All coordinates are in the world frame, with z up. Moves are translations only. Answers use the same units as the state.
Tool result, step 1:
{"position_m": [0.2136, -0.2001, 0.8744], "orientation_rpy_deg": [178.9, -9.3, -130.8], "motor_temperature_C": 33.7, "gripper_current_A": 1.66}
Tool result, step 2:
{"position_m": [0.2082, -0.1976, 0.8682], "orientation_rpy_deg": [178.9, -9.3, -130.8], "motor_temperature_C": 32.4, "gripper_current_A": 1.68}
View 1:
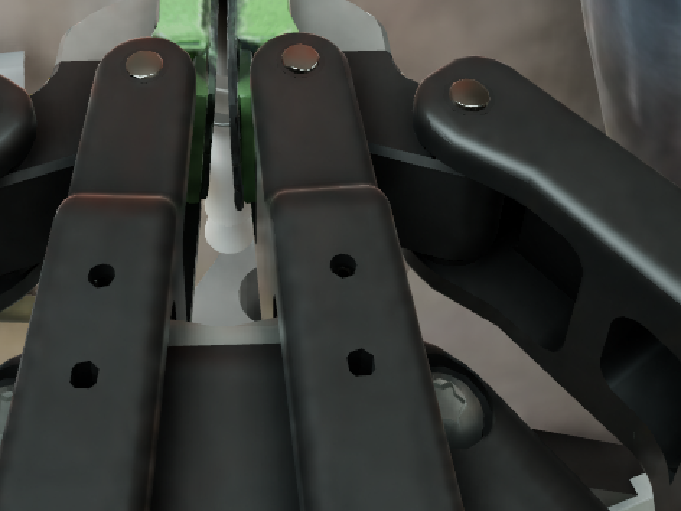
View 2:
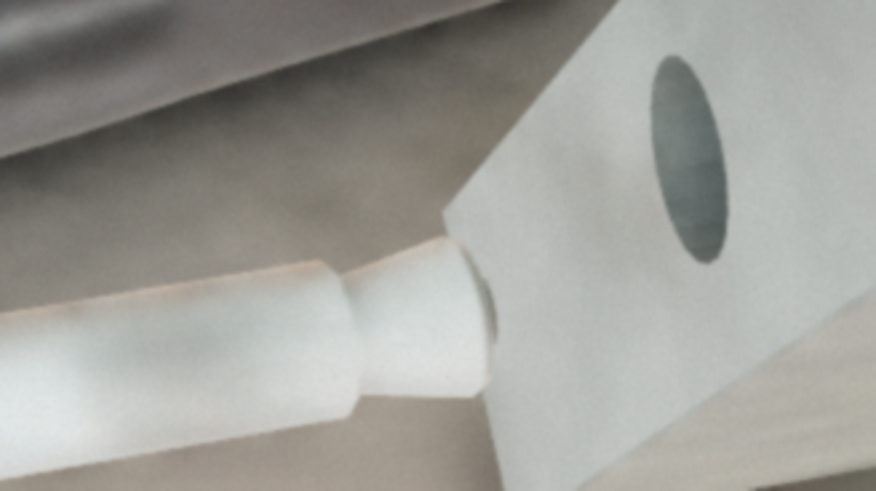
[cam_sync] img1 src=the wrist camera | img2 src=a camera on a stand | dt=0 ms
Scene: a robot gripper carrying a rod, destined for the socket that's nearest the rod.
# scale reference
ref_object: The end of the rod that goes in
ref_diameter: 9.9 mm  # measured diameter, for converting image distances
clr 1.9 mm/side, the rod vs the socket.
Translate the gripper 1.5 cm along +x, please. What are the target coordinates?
[0.2232, -0.1976, 0.8682]
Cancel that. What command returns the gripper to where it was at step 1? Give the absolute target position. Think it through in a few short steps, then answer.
Now at [0.2082, -0.1976, 0.8682]
Move by [0.0054, -0.0025, 0.0062]
x: 0.2082 + 0.0054 = 0.2136
y: -0.1976 - 0.0025 = -0.2001
z: 0.8682 + 0.0062 = 0.8744
Final answer: [0.2136, -0.2001, 0.8744]
